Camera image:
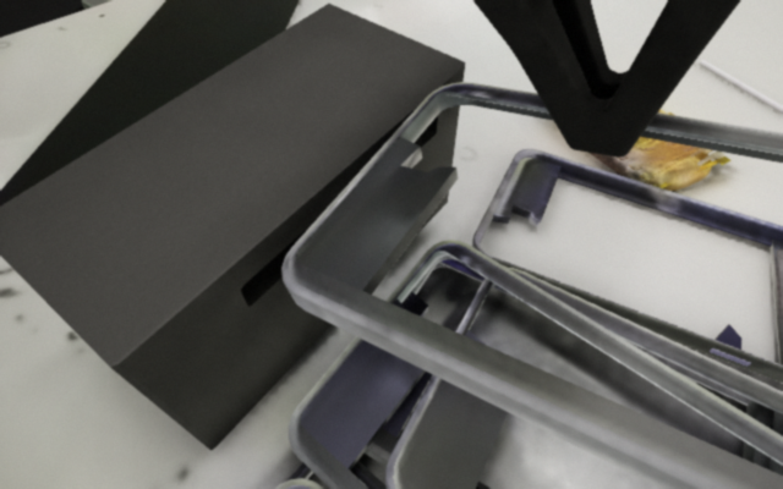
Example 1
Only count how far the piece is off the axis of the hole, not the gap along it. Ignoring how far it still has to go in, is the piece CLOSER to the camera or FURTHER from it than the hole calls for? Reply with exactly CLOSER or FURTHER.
CLOSER

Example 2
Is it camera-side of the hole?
Yes.

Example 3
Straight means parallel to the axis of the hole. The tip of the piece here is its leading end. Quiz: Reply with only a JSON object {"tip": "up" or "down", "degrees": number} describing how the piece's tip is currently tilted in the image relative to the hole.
{"tip": "down", "degrees": 11.1}

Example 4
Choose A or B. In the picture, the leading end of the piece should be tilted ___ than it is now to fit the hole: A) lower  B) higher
B

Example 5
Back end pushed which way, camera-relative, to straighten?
Away from the camera.

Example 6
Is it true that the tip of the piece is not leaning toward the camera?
Yes

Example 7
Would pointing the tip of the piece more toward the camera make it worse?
No

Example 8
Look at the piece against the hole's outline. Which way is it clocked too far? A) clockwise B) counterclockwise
B

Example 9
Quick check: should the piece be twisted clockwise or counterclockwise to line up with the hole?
clockwise

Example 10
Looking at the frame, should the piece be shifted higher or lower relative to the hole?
Lower
